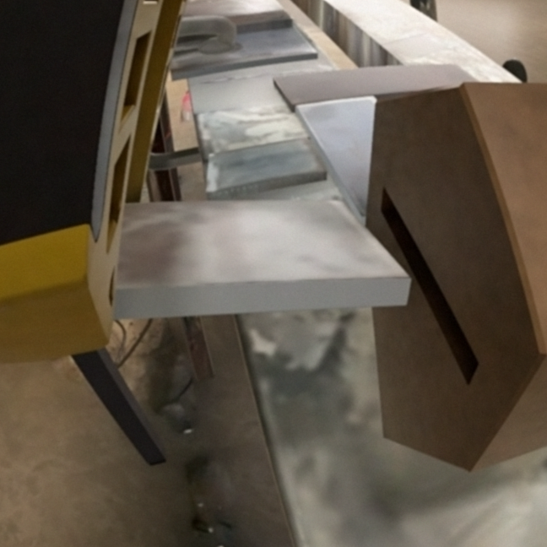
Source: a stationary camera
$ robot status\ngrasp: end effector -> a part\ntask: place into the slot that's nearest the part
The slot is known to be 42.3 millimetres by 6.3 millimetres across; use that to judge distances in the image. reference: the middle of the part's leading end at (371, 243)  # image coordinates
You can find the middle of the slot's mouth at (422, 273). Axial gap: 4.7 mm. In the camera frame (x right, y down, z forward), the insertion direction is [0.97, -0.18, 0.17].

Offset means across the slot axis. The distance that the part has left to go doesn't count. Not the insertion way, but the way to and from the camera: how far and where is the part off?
12 mm too far from the camera
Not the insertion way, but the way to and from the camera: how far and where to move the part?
12 mm closer to the camera
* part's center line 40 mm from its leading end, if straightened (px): (158, 281)
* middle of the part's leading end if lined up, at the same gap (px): (396, 277)
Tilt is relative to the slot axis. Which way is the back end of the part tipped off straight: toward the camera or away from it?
The back end is tipped toward the camera.
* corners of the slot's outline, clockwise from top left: (383, 185), (479, 363), (468, 386), (380, 210)
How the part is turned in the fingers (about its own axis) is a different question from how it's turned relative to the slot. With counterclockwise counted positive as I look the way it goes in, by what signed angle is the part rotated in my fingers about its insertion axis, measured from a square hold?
7°
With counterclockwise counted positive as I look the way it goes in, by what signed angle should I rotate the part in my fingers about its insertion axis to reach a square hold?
-7°
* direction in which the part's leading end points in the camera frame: [0.96, -0.05, 0.27]
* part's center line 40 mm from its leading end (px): (152, 248)
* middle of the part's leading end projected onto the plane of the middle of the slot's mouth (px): (394, 240)
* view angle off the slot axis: 69°
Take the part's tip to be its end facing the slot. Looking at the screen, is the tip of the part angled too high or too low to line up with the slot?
Too low
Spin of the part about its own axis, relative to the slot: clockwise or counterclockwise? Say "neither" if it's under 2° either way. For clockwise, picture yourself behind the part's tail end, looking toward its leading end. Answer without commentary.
counterclockwise
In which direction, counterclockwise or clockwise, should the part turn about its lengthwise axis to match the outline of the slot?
clockwise
